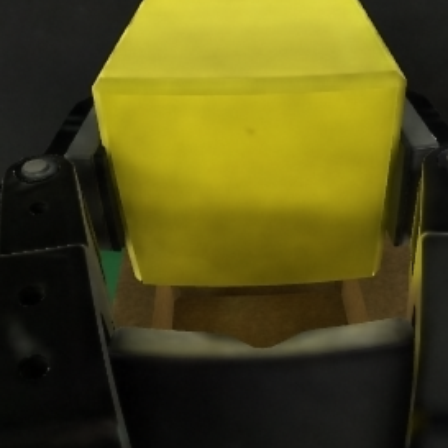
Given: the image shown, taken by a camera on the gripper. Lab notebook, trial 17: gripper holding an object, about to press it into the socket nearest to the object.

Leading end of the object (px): (255, 211)
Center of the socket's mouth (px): (259, 316)
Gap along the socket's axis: 25.3 mm
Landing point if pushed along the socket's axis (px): (258, 274)
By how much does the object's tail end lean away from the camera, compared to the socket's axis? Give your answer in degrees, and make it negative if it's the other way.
1
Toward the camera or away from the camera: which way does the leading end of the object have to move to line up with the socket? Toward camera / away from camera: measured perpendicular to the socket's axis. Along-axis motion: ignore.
Toward
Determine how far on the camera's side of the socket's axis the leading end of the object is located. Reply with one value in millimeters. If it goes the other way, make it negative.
-14.3
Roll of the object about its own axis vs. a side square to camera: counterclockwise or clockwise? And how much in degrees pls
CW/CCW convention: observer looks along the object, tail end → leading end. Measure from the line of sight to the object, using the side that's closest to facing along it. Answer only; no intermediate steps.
Clockwise, 1 degree
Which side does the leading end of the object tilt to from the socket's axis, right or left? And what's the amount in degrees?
Right, 1 degree
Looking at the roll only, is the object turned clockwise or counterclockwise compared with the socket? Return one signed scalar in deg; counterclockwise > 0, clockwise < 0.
-1
